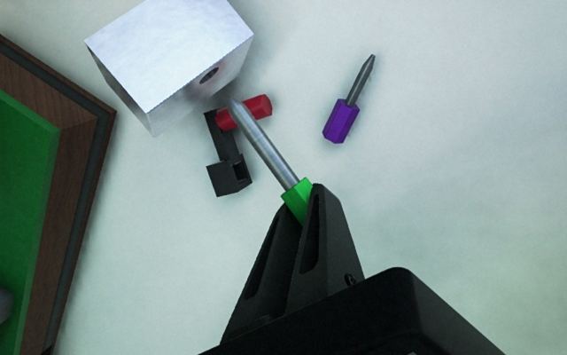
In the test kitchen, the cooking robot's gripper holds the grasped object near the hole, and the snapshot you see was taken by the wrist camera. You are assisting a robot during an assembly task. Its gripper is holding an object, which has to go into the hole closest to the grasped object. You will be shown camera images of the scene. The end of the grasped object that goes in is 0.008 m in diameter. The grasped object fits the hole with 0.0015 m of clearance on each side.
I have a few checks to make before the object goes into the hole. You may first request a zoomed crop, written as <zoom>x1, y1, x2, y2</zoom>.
<zoom>160, 50, 270, 160</zoom>
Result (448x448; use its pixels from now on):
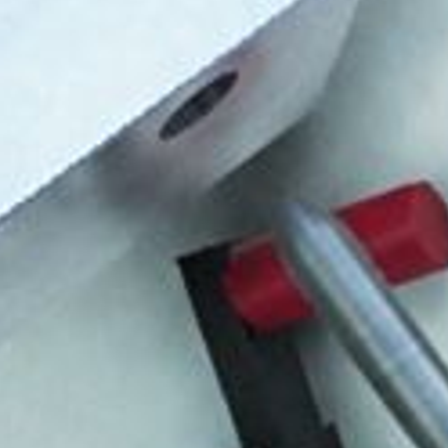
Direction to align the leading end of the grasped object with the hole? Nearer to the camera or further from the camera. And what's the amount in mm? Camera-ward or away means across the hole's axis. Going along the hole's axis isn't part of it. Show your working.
Leading end at (282, 201), hole at (198, 105)
Gap along the axis ≈ 13.5 mm
Pushed straight in, it lands at (199, 103)
Its miss has a component of 1.3 px nearer to the camera
Scale that way ≈ 2.14 px/mm
Offset = 1.3 / 2.14 = 0.6 mm
=> 0.6 mm further
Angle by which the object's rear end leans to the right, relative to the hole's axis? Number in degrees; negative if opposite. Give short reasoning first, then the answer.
Leading end at (282, 201)
20 mm back along its center line: (392, 352)
If it were straight, that would be at (402, 345)
The difference has a component of 11.8 px to the left
At about 9.27 px/mm, that's 11.8 / 9.27 = 1.3 mm
Its rear end leans asin(1.3 / 20) = 4° that way, so its leading end points to the right
=> -4
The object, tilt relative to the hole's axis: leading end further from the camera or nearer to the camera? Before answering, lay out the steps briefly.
If it were straight, the object would be seen about 82° from end-on
It's seen about 77° from end-on
Its rear end leans 82 - 77 = 5° nearer to the camera, so its leading end points further from the camera
=> Further
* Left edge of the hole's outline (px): (159, 138)
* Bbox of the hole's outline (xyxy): [158, 71, 238, 139]
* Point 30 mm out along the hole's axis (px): (379, 322)
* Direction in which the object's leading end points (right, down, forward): [-0.59, -0.81, 0.00]
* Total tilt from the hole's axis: 6°
